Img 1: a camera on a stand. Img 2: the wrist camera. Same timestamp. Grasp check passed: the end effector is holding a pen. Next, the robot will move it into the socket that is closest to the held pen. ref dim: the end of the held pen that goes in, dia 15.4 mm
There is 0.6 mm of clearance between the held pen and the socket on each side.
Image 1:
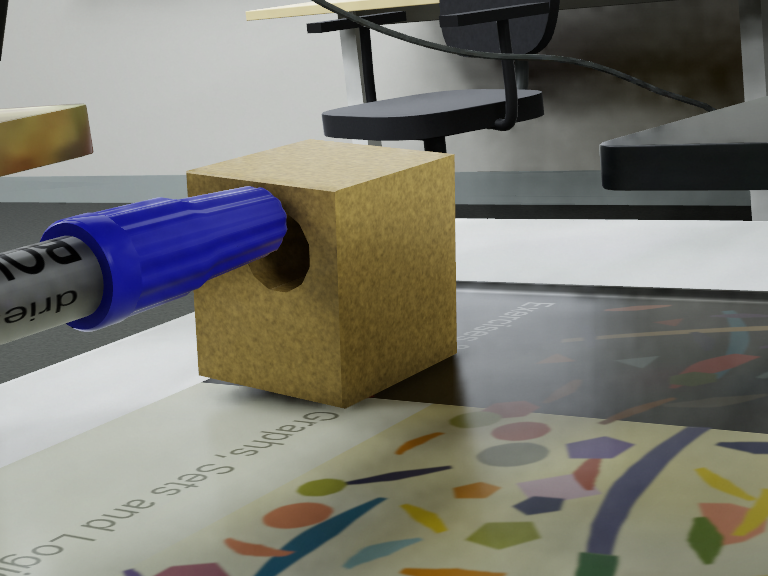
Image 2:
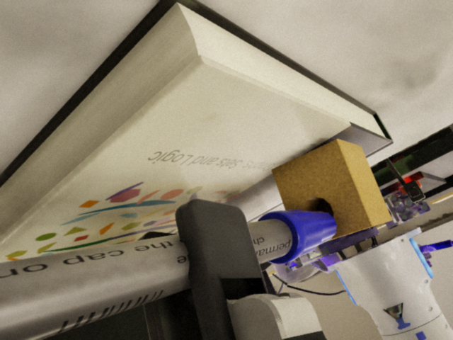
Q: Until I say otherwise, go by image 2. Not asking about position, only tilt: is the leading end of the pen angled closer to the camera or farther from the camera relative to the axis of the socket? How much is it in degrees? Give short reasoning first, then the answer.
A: Leading end at (324, 225)
50 mm back along its center line: (275, 237)
If it were straight, that would be at (275, 236)
The difference has a component of 0.5 px farther from the camera
At about 2.4 px/mm, that's 0.5 / 2.4 = 0.2 mm
Its back end leans asin(0.2 / 50) = 0° that way
=> 0°

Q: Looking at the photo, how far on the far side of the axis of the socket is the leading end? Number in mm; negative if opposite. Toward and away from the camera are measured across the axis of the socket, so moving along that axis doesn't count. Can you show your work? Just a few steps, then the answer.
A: Image 2: leading end at (324, 225), socket at (316, 214)
Image 1: leading end at (263, 219), socket at (276, 250)
Let g be the gap along the axis, d the offset away from image 2's camera, and s the offset downward in image 2
s ≈ 5.8 mm
In image 2 it looks -2.5 mm out along the axis: 0.37 g + 0.93 d - 0.04 s = -2.5
In image 1 it looks 0.3 mm out along the axis: 0.67 g - 0.64 d - 0.37 s = 0.3
Solving: g = 1.0 mm, d = -2.8 mm
=> -2.8
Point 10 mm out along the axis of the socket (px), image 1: (242, 261)
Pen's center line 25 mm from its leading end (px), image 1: (175, 245)
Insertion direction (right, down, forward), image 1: [0.58, -0.24, 0.78]
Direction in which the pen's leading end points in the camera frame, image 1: [0.57, -0.23, 0.79]
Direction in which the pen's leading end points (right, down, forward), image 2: [0.57, 0.03, 0.82]
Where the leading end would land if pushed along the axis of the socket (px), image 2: (324, 225)
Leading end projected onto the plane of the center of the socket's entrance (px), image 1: (266, 218)

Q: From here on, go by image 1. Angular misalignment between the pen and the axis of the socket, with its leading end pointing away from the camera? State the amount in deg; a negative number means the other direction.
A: 0

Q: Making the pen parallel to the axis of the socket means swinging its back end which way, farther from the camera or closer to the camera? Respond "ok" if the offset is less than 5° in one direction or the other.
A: ok

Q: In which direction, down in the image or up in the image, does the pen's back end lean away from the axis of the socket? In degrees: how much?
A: 0°
